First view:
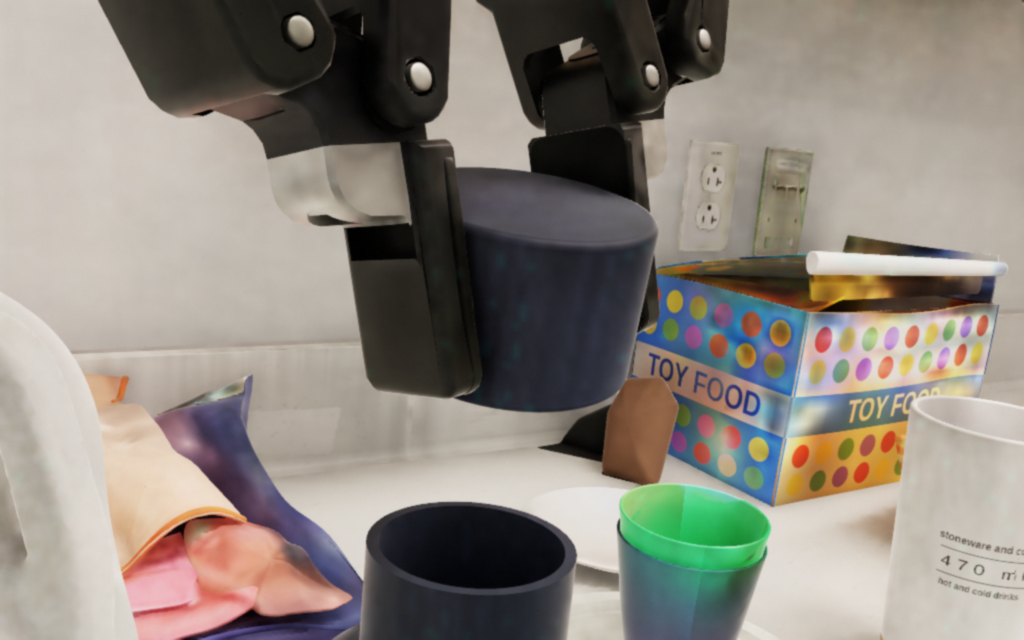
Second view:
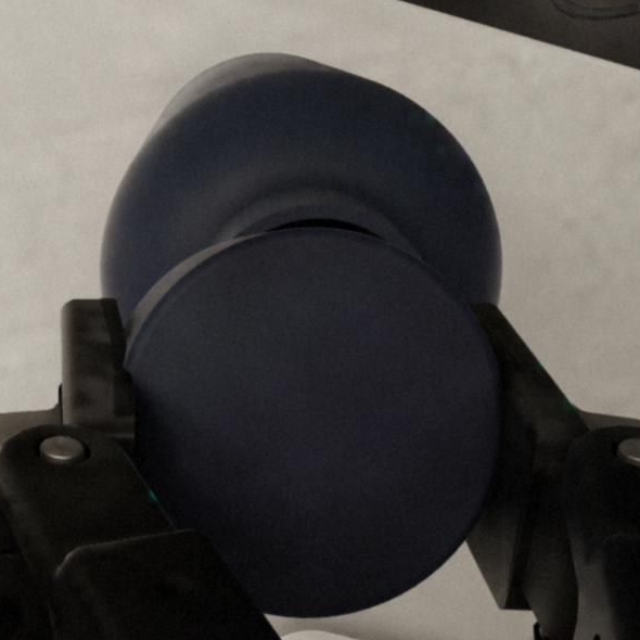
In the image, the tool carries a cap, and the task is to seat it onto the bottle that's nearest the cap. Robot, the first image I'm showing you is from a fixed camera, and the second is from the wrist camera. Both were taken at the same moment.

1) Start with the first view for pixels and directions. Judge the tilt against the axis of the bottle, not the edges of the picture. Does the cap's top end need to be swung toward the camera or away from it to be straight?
The top end needs to be swung away from the camera.

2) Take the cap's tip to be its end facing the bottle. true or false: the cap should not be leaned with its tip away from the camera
true

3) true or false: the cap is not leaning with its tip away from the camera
false

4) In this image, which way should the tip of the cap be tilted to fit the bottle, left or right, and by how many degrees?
Right, 3.2 degrees

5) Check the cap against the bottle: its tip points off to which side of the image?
Left

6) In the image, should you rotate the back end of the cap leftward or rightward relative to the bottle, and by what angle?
Leftward, 3.2°

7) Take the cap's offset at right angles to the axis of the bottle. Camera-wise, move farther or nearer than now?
Nearer

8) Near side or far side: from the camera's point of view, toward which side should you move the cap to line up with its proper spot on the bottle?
Near side

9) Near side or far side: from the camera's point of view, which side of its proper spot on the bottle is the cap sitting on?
Far side

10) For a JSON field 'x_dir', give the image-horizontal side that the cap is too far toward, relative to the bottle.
right

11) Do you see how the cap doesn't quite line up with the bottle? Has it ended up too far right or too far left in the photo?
It's ended up too far right.

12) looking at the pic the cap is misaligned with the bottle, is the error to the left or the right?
to the right
